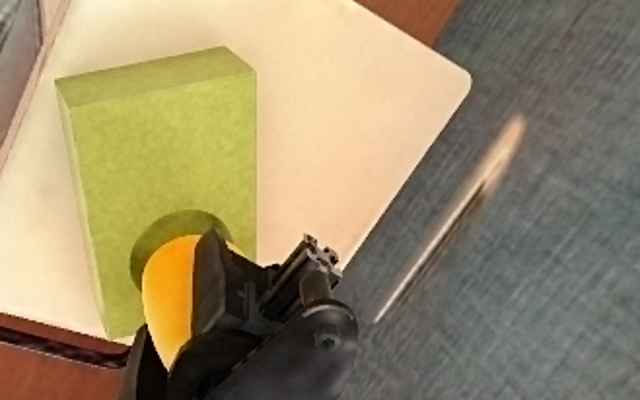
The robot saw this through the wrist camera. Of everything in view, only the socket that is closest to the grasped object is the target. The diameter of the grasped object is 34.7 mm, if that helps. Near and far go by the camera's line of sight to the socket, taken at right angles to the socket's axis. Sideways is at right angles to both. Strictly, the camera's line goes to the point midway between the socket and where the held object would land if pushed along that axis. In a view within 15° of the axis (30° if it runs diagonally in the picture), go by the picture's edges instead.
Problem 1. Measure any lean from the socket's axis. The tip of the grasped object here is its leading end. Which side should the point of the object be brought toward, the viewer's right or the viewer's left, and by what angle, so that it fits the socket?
The viewer's left, 17°
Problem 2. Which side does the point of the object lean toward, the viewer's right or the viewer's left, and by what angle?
The viewer's right, 17°
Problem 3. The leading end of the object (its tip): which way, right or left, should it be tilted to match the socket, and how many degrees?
Left, 17°
